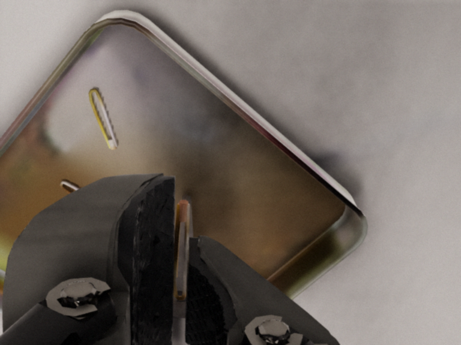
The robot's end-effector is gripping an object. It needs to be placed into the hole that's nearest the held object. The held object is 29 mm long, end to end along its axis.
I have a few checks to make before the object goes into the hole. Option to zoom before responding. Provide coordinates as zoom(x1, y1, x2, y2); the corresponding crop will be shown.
zoom(110, 195, 260, 345)
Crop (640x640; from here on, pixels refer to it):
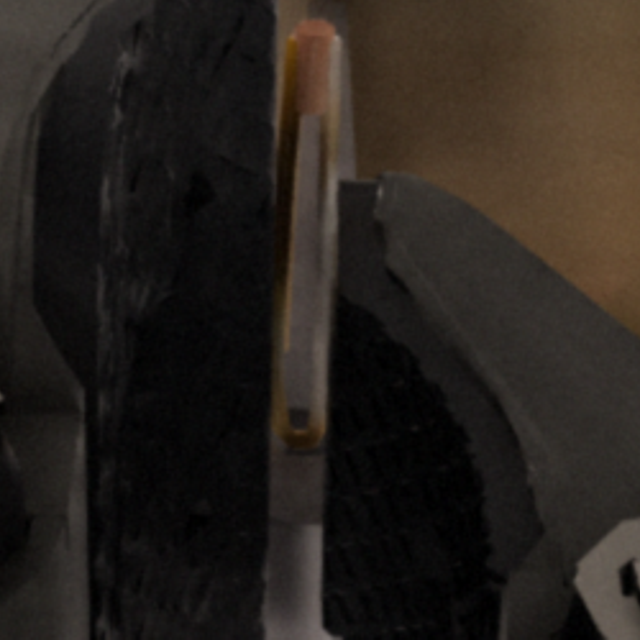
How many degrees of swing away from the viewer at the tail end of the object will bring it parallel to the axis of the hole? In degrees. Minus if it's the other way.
-8
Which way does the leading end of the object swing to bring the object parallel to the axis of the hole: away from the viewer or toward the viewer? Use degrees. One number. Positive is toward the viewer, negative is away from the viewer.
-8
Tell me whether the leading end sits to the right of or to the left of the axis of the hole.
left
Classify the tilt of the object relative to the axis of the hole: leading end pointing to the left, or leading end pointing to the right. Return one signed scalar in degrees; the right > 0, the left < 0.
+1
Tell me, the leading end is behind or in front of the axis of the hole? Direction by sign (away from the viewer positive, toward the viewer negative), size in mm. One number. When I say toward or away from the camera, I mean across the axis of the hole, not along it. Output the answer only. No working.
-2
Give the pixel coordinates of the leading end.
(297, 448)
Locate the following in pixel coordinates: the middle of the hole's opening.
(327, 431)
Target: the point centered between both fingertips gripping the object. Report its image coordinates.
(304, 242)
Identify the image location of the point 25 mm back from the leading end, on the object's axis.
(313, 88)
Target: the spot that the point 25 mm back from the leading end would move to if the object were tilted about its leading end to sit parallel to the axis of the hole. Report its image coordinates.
(316, 119)
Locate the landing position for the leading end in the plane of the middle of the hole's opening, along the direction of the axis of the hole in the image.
(297, 451)
